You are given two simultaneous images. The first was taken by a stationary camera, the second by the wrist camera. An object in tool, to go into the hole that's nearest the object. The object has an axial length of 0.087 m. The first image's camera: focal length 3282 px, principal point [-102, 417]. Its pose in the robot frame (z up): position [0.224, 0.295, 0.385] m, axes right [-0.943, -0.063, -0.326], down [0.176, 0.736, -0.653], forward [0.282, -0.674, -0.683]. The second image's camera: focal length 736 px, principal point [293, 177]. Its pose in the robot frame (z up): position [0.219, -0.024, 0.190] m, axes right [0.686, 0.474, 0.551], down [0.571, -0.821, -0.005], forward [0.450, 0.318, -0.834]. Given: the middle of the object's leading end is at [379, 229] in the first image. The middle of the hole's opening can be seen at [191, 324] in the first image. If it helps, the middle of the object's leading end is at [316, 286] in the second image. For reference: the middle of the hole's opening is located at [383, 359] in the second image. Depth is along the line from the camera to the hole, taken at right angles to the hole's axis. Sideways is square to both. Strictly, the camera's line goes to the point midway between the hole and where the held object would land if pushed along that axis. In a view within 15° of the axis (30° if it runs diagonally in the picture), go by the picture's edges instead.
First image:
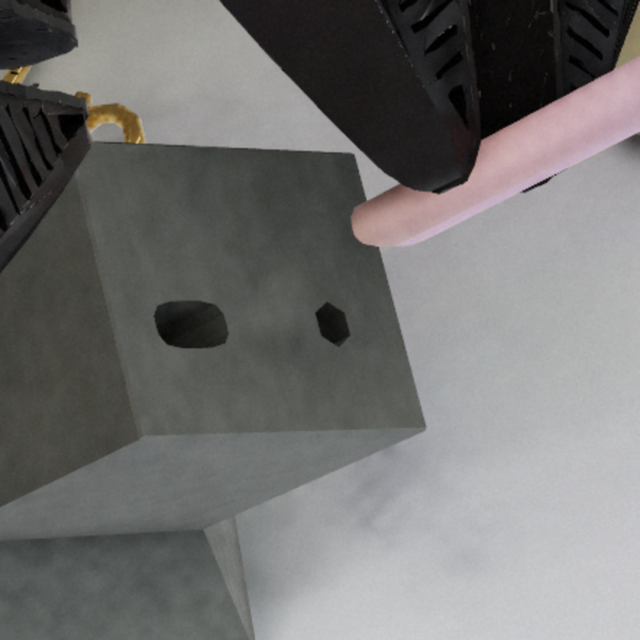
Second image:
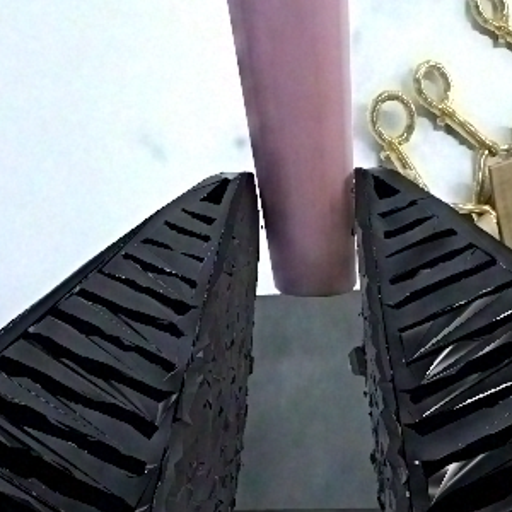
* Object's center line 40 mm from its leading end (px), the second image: [295, 70]
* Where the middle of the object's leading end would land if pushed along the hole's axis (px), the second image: [339, 374]
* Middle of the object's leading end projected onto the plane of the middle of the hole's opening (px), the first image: [230, 306]
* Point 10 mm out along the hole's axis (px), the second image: [379, 330]
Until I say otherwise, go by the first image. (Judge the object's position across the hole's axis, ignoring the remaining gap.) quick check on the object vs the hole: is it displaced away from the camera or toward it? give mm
away from the camera, 8 mm
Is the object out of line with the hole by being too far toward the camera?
No
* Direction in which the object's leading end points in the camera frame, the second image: [0.08, 0.69, 0.72]
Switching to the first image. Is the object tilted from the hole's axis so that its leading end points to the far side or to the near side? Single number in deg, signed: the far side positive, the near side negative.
5.4
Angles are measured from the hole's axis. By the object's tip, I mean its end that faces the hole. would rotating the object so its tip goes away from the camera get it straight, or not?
no
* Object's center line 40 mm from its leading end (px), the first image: [603, 113]
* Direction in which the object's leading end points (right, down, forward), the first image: [-0.52, 0.29, 0.80]
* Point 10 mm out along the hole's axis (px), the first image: [243, 297]
